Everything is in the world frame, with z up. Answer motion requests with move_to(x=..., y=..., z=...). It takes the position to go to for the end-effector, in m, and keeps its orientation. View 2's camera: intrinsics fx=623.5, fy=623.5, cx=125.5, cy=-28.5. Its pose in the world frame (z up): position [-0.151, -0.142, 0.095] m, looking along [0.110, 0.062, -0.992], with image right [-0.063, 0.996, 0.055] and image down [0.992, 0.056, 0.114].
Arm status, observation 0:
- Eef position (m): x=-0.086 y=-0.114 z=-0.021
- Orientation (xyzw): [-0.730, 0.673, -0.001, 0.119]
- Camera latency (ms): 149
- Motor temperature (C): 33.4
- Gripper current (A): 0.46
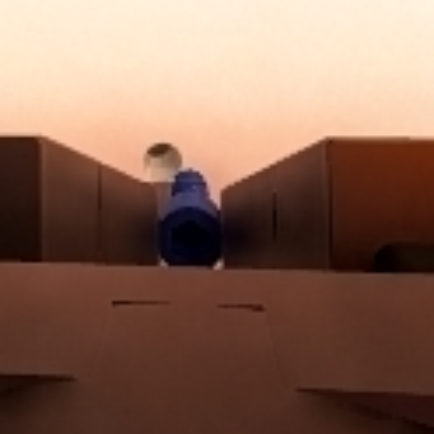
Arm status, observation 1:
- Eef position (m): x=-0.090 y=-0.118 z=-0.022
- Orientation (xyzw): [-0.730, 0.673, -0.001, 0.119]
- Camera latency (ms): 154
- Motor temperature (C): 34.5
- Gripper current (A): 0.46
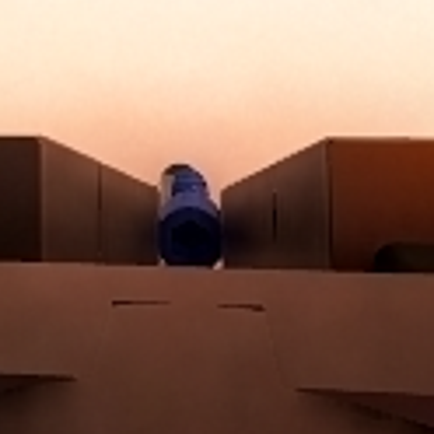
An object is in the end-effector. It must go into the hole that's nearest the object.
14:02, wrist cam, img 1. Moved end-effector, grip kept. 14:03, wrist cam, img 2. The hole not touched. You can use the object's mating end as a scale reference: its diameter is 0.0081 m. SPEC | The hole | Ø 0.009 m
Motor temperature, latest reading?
34.5 C

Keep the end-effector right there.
move_to(x=-0.090, y=-0.118, z=-0.022)

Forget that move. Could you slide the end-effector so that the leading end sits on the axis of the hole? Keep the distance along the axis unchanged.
move_to(x=-0.090, y=-0.120, z=-0.022)
